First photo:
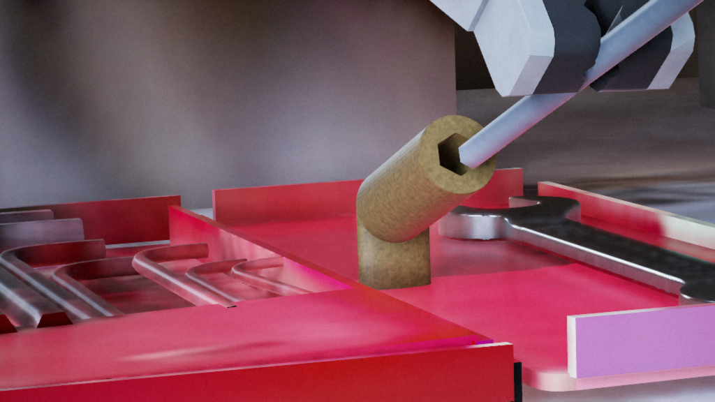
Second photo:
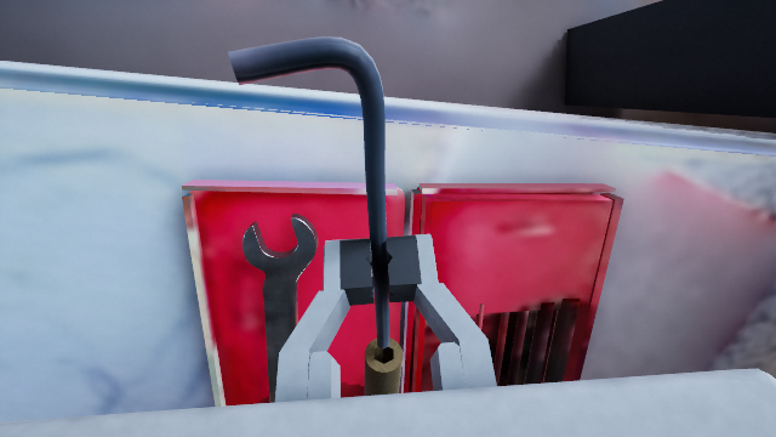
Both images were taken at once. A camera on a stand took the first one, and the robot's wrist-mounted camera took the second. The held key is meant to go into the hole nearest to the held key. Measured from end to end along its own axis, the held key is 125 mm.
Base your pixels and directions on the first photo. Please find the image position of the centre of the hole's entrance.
[458, 154]

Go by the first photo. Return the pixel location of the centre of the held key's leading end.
[471, 154]

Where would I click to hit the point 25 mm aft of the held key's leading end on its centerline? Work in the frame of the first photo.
[522, 116]

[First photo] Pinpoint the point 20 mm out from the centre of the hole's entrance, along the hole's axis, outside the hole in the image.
[492, 127]

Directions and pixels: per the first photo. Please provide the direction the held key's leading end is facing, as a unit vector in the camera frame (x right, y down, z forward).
[-0.36, 0.28, 0.89]

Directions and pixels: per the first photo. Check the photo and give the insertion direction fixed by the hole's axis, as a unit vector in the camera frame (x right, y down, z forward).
[-0.30, 0.25, 0.92]

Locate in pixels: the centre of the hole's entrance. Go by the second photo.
[383, 354]

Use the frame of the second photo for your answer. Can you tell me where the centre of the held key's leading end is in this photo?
[383, 342]

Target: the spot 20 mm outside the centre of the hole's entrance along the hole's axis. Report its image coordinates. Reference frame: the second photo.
[385, 328]

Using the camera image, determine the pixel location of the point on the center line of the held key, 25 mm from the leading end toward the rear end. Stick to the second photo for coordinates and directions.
[381, 309]

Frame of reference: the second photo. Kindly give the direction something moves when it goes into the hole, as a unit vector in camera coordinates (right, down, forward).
[-0.04, 0.77, 0.64]

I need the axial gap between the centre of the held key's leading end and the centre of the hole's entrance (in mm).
6

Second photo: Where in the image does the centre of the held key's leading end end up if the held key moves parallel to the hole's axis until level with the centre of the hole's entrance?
[383, 350]

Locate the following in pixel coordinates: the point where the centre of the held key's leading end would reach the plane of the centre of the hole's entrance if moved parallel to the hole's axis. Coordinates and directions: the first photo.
[461, 162]

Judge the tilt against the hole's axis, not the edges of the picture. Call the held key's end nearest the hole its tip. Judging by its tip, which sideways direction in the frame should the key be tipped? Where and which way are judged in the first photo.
Right

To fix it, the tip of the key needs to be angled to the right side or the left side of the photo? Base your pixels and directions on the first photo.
It needs to be angled to the right side.

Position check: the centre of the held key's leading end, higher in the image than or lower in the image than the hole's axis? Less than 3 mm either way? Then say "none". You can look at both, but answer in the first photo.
none

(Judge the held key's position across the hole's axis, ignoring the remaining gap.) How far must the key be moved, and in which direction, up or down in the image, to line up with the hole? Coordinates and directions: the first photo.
2 mm up

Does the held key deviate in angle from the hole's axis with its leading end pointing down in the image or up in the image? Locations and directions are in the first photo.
down

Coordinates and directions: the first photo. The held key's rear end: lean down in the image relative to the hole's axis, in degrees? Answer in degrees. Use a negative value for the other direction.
-2.1

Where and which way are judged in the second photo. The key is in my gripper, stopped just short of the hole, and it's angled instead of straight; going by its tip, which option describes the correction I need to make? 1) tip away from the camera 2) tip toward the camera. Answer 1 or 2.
2

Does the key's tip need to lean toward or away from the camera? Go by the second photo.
It needs to lean toward the camera.
